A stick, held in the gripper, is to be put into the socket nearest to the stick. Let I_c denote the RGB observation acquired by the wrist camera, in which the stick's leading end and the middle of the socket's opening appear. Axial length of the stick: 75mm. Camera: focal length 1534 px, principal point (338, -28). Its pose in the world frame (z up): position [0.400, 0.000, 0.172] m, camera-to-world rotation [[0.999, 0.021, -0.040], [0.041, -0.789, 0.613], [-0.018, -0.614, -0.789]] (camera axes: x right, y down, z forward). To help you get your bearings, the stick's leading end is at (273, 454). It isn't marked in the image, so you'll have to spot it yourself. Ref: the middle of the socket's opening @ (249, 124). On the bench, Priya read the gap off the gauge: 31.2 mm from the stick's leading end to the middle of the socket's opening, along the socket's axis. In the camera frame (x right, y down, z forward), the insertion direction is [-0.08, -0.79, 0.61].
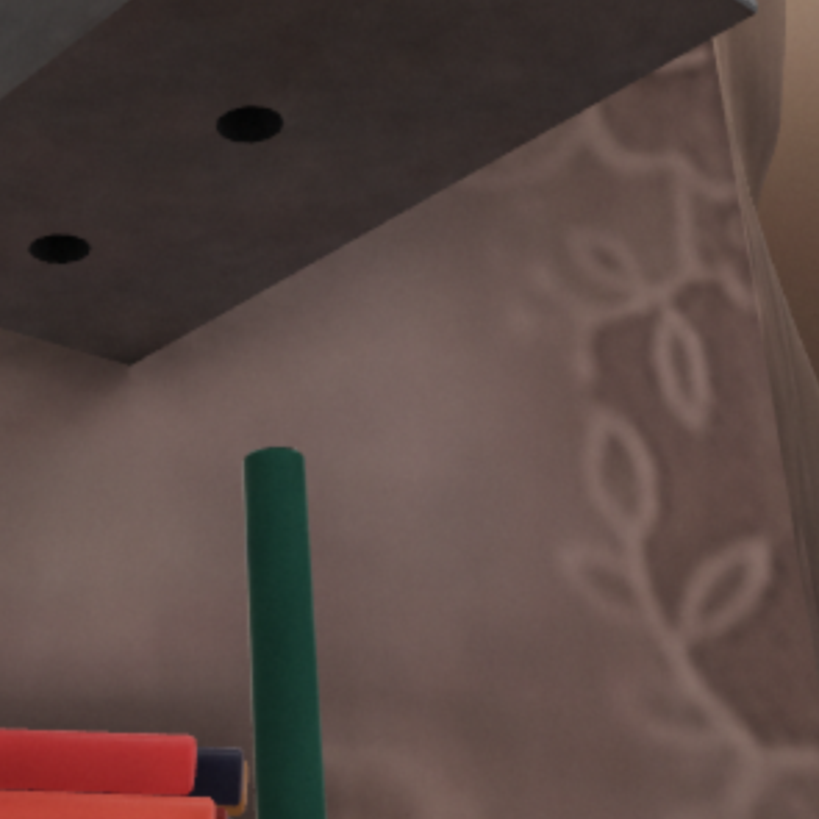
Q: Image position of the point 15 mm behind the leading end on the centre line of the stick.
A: (283, 655)
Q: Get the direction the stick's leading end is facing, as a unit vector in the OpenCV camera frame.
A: [-0.07, -0.84, 0.54]
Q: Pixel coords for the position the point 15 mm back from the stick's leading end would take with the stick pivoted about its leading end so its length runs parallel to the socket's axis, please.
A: (284, 651)
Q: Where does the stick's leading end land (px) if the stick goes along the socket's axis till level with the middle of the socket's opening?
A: (253, 125)
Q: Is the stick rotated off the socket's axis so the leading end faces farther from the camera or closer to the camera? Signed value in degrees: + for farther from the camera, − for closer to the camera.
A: -5
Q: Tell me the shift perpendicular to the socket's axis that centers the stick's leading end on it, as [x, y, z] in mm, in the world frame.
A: [-0.3, 0.0, 0.2]
